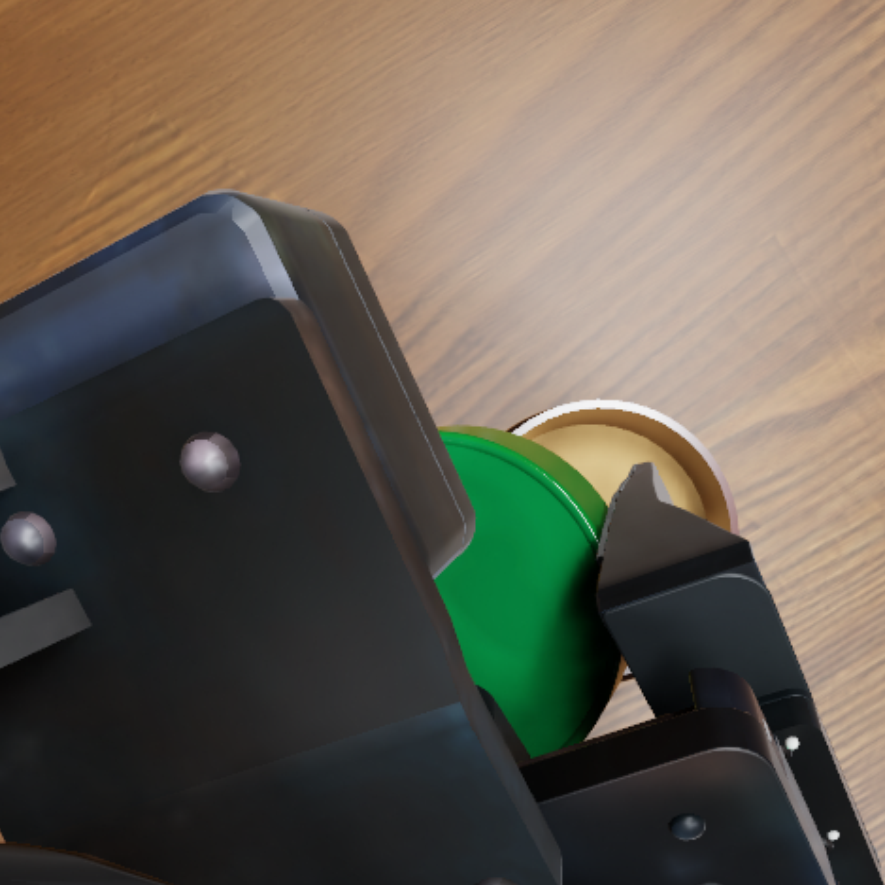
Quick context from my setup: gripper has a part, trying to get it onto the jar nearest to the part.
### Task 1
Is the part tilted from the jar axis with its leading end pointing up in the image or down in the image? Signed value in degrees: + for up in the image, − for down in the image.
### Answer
11
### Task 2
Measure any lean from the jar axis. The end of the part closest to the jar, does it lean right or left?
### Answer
It leans right.
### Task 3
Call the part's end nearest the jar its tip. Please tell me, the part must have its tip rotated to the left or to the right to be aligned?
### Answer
To the left.
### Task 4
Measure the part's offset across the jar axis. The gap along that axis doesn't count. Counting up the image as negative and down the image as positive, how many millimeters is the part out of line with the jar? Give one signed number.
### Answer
+13.9 mm
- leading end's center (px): (463, 602)
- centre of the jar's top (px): (602, 538)
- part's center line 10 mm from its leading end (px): (449, 612)
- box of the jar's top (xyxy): [465, 400, 738, 675]
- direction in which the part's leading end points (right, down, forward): [0.22, -0.20, 0.95]
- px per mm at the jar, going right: 4.7
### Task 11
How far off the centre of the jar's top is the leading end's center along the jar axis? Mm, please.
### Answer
Hard to tell when looking along the axis: about 14 to 37 mm. A side view would help.
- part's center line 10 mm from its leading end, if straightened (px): (463, 602)
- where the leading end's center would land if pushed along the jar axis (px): (463, 603)
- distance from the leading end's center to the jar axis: 32.7 mm
